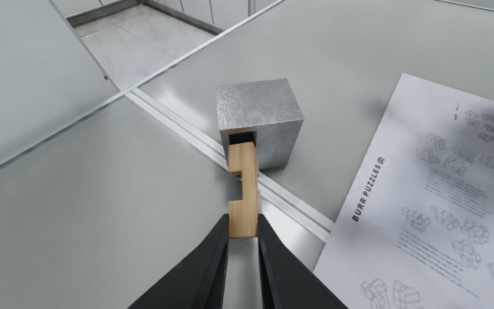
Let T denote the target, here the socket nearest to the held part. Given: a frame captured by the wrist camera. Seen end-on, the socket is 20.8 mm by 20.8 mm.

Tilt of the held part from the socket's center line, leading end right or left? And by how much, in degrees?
7° right
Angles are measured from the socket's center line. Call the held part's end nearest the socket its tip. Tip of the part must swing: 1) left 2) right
1
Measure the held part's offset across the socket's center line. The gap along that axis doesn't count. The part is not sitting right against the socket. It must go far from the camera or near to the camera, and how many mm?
Near to the camera, by 5.2 mm.
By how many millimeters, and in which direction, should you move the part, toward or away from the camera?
5.2 mm toward the camera
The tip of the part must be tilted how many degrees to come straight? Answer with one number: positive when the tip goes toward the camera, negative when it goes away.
-6°
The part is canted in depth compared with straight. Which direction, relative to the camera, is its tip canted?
Toward the camera
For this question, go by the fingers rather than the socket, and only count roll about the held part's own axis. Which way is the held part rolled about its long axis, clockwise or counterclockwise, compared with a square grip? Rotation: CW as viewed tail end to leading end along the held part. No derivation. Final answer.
counterclockwise
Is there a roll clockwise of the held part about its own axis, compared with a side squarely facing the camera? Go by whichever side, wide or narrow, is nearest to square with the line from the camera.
no
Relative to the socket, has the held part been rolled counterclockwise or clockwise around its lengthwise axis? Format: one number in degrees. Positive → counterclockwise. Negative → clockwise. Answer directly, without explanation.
13
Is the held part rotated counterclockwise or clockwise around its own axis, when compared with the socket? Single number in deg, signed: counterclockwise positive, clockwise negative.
13
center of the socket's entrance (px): (242, 141)
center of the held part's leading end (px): (243, 148)
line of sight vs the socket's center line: 54°
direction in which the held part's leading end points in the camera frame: [-0.04, -0.90, 0.43]
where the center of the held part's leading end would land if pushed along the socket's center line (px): (242, 145)
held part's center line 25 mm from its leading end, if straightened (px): (248, 178)
